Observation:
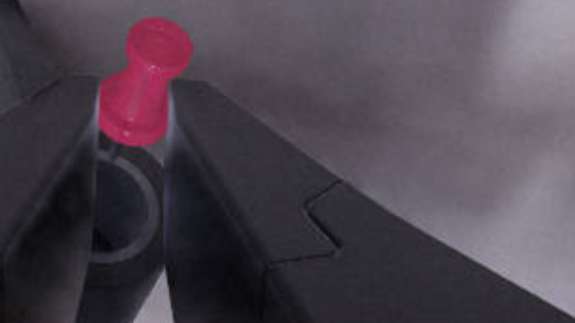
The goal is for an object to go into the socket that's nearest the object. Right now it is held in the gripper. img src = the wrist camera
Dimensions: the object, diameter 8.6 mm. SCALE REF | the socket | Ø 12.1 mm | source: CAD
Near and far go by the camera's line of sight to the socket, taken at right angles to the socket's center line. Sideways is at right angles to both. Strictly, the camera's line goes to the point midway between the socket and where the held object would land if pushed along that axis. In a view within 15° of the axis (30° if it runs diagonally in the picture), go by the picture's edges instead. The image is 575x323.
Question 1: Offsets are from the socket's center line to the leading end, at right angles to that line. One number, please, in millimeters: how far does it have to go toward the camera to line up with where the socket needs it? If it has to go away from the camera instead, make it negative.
+4.5 mm

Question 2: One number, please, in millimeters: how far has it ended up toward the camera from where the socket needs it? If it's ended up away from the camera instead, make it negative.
-4.5 mm

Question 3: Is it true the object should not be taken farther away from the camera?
Yes
